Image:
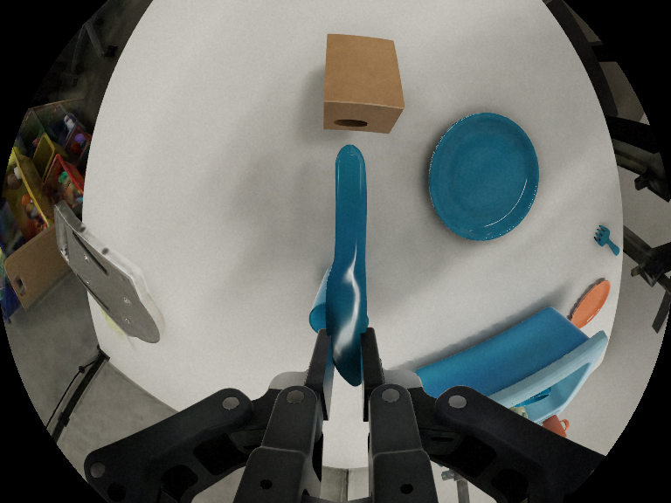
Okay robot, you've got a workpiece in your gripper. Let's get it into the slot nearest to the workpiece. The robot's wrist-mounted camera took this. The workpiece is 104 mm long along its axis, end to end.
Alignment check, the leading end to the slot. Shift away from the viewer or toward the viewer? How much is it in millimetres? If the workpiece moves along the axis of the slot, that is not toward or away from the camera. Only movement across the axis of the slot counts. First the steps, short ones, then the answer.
Leading end at [349, 145], slot at [350, 123]
Gap along the axis ≈ 12.6 mm
Pushed straight in, it lands at [349, 119]
Its miss has a component of 4.0 px toward the viewer
Scale that way ≈ 1.2 px/mm
Offset = 4.0 / 1.2 = 3.3 mm
Final answer: 3.3 mm away
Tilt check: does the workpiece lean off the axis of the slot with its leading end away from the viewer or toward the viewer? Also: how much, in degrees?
5° toward
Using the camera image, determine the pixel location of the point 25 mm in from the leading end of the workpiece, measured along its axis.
[350, 207]
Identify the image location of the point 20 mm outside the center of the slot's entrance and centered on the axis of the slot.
[351, 165]
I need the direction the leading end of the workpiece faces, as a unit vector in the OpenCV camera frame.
[0.00, -1.00, -0.10]
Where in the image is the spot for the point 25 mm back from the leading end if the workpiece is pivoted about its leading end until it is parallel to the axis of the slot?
[349, 206]
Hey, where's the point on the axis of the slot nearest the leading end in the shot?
[351, 148]
